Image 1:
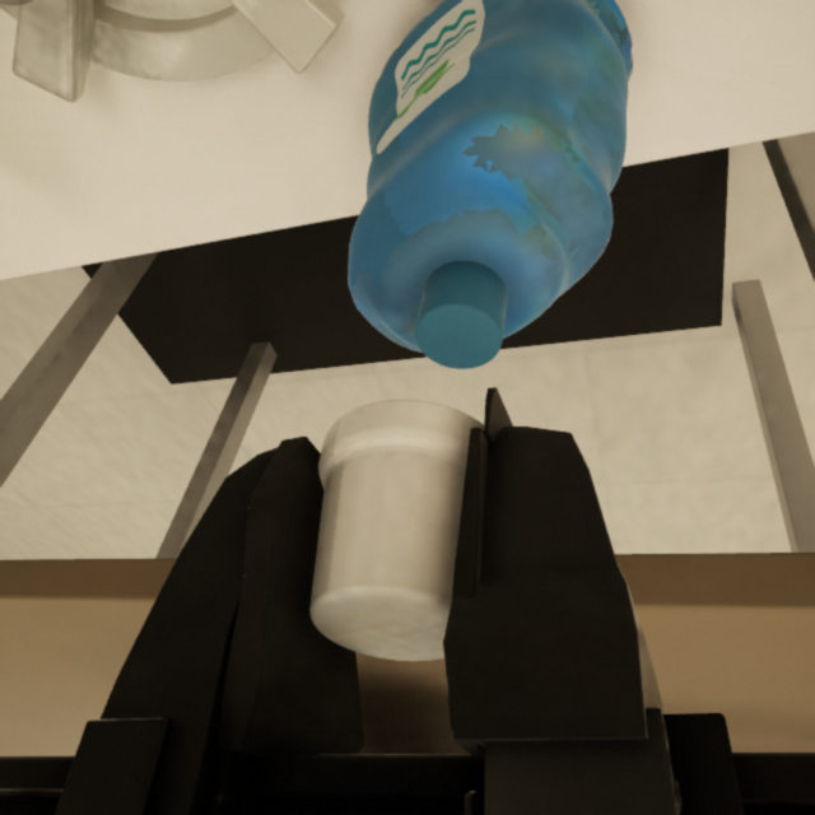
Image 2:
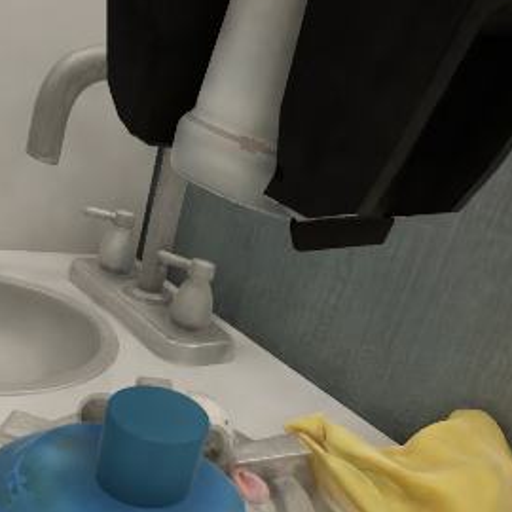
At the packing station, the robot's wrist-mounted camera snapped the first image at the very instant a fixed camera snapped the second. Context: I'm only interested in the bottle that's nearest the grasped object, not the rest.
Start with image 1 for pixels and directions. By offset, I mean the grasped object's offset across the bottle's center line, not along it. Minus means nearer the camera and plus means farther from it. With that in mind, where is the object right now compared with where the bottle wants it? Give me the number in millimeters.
-7.3 mm

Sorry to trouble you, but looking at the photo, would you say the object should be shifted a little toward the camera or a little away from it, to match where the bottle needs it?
away

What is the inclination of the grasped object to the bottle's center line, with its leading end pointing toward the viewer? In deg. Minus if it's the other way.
0

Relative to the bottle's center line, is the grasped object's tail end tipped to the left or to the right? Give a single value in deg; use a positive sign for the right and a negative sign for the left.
3

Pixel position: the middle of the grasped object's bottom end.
[414, 459]

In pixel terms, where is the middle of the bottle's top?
[457, 339]

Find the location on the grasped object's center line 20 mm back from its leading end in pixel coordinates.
[396, 596]

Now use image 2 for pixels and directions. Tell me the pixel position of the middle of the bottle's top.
[160, 410]

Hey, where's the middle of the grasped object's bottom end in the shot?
[261, 193]

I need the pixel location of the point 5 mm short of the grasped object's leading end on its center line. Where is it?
[274, 154]

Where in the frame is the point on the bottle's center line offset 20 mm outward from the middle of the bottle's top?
[192, 283]

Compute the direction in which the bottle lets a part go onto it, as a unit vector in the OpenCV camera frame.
[-0.29, 0.85, 0.45]

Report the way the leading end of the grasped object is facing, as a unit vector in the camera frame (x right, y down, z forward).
[-0.31, 0.82, 0.48]

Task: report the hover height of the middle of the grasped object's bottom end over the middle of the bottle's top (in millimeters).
32.6 mm

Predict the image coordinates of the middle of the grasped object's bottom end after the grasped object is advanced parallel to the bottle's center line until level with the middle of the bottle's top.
[201, 401]

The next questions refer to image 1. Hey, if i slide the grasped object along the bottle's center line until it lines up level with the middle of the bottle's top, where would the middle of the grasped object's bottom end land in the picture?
[444, 304]
